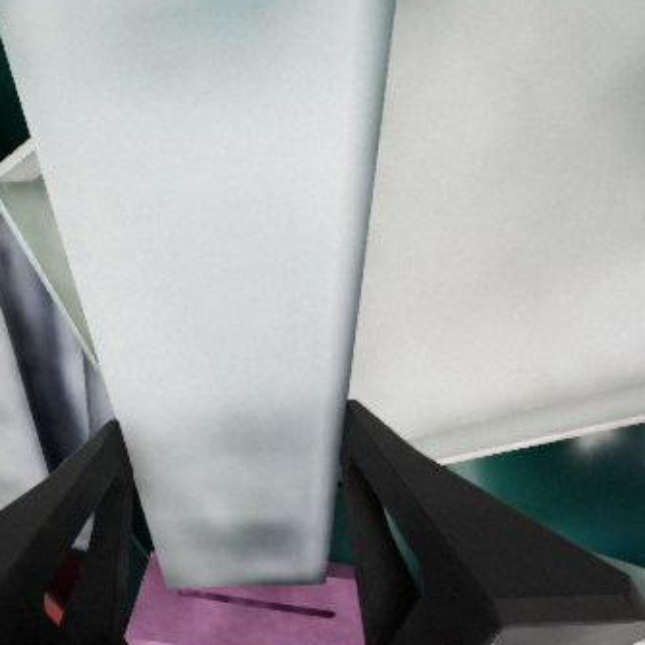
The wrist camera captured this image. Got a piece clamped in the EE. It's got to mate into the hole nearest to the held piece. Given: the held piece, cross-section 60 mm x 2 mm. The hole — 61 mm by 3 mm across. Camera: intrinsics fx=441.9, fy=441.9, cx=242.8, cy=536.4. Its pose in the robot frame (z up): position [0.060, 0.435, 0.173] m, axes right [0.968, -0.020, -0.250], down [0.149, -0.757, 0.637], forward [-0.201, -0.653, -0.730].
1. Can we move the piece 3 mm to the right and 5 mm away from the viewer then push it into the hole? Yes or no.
No. That move goes the wrong way. Tilt the piece's back end 13 deg toward the viewer, pivoting on its leading end. Twist it 10 deg clockwise, as seen from its back end. Move the piece 3 mm to the right and 5 mm toward the viewer. Then guide it straight in.

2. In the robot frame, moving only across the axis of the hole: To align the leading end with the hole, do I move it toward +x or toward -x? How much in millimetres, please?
+x, 5 mm

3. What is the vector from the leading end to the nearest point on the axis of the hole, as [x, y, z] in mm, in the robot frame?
[4.5, -1.5, 3.8]

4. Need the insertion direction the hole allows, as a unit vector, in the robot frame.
[-0.06, -0.95, -0.30]

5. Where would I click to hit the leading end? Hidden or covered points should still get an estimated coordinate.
(245, 584)

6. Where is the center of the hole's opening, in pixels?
(255, 603)

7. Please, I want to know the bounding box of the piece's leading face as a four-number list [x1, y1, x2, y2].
[167, 580, 325, 588]

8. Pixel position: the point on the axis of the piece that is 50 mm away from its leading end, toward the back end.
(236, 480)

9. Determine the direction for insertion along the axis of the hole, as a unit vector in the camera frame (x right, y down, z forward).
[0.03, 0.52, 0.85]

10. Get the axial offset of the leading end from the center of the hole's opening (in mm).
7 mm

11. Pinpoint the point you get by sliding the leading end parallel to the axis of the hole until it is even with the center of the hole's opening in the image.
(246, 591)
